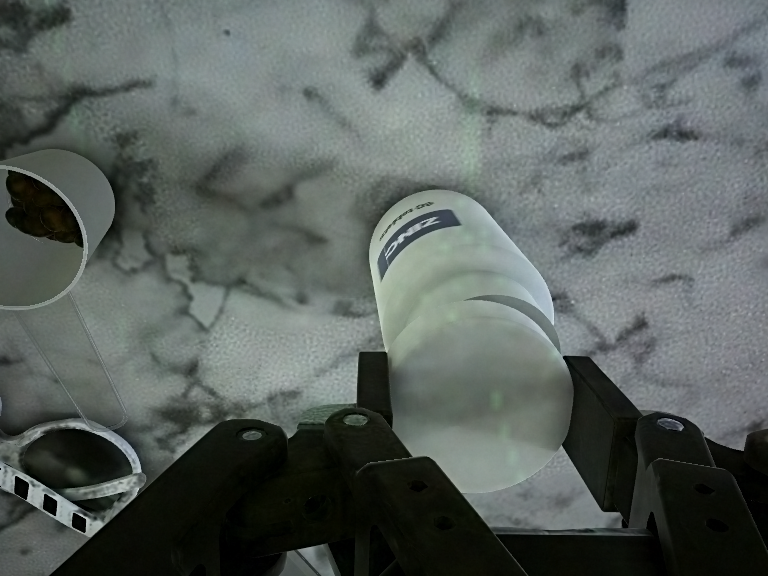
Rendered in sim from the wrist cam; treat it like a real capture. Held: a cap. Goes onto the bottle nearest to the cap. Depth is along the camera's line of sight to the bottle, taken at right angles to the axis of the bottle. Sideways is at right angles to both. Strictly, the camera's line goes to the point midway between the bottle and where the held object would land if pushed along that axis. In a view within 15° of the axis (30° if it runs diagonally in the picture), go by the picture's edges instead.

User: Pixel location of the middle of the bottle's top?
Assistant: (486, 364)

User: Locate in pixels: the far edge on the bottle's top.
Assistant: (511, 422)

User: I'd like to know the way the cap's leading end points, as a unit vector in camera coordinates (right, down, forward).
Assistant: [-0.04, -0.28, 0.96]

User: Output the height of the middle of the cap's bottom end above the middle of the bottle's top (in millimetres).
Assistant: 8 mm

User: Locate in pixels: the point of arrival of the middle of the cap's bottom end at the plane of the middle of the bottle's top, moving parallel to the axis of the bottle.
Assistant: (463, 370)

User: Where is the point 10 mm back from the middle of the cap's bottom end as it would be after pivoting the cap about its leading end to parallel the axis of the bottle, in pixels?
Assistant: (478, 407)

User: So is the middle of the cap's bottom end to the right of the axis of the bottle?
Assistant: no

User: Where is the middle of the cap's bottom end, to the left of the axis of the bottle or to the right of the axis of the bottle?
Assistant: left

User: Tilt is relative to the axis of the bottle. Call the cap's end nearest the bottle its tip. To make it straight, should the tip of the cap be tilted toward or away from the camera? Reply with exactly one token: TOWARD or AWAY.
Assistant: TOWARD

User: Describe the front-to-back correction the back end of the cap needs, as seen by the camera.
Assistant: Leaning away from the camera

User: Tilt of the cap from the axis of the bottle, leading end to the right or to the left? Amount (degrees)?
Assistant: 0°
